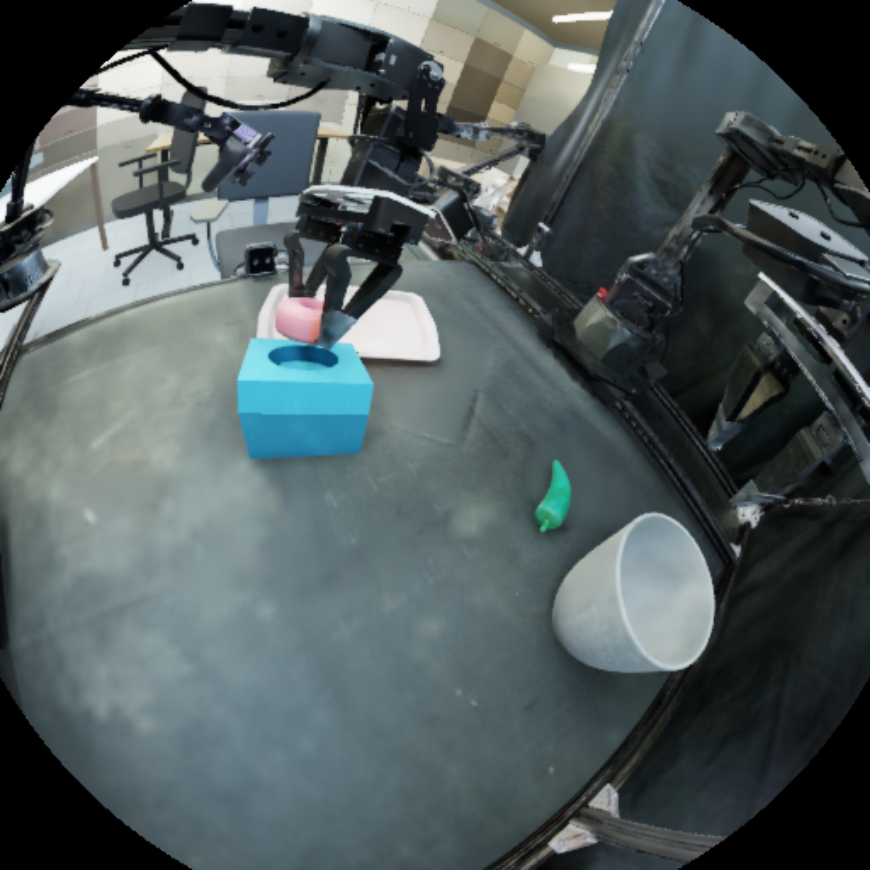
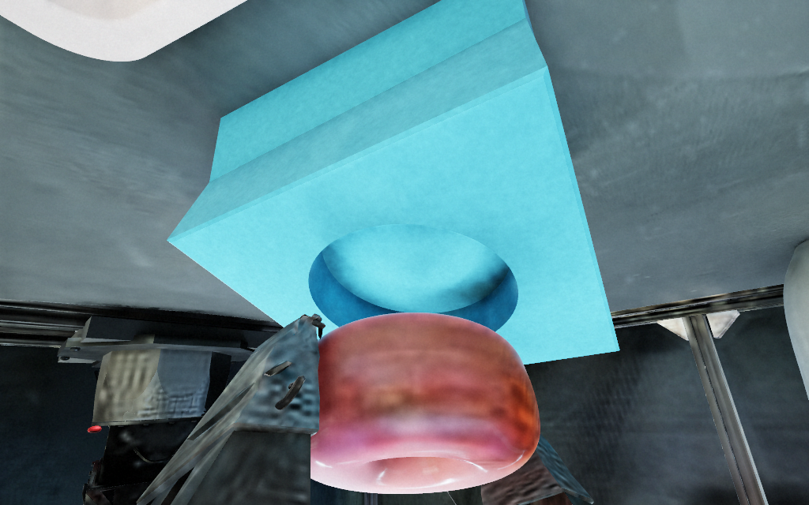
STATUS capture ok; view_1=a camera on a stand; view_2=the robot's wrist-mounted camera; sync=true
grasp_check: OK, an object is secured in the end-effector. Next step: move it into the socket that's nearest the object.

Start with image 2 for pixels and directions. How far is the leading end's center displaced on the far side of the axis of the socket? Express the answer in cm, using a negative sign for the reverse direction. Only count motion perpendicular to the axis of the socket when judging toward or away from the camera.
0.0
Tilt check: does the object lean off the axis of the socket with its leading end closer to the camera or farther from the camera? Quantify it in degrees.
0°
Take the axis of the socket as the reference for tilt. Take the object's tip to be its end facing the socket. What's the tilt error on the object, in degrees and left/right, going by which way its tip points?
6° left
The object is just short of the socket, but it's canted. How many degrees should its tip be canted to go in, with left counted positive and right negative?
-6°
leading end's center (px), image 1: (306, 334)
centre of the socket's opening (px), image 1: (303, 356)
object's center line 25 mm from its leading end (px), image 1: (313, 306)
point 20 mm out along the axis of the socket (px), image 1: (305, 334)
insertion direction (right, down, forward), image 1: [-0.24, 0.84, 0.48]
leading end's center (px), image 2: (408, 361)
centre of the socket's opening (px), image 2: (411, 299)
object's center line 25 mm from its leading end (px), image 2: (412, 467)
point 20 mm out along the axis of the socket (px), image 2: (405, 361)
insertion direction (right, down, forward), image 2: [0.09, -0.73, 0.68]
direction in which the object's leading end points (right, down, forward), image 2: [-0.02, -0.74, 0.68]
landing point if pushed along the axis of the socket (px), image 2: (414, 300)
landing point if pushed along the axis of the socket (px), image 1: (304, 356)
